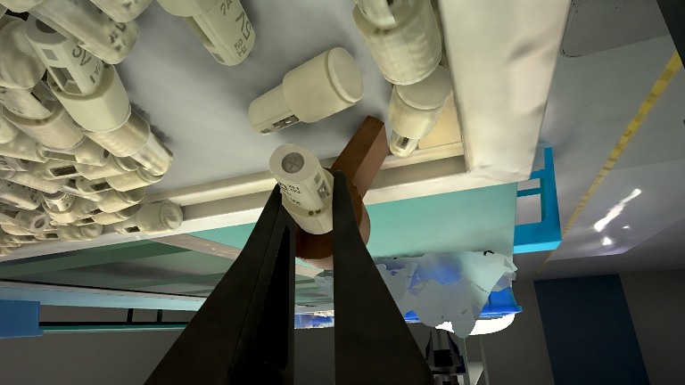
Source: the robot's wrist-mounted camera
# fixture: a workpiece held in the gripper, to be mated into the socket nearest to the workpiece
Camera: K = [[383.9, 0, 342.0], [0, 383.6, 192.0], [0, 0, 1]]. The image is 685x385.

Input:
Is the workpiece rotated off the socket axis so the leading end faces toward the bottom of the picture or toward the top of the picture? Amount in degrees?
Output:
1.8 deg down
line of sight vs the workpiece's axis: 20.7 deg
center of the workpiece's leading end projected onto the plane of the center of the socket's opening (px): (325, 218)
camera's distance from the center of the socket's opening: 16.3 cm
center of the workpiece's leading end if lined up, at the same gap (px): (308, 203)
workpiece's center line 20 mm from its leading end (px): (309, 193)
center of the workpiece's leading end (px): (319, 211)
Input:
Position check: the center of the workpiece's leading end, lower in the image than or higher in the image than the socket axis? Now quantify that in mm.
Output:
3.5 mm lower
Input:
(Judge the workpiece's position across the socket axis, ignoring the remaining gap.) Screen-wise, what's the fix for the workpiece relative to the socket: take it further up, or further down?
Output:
Take it further up on the screen.
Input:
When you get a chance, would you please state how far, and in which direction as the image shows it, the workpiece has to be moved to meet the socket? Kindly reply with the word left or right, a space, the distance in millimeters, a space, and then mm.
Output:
left 4.6 mm
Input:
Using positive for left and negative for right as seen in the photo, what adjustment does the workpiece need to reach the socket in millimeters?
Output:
+4.6 mm
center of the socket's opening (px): (314, 211)
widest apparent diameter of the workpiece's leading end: 48 px
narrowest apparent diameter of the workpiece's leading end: 45 px
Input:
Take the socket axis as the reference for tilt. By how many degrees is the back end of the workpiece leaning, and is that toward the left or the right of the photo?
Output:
3.7°, toward the right.
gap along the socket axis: 10.7 mm
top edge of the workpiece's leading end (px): (319, 189)
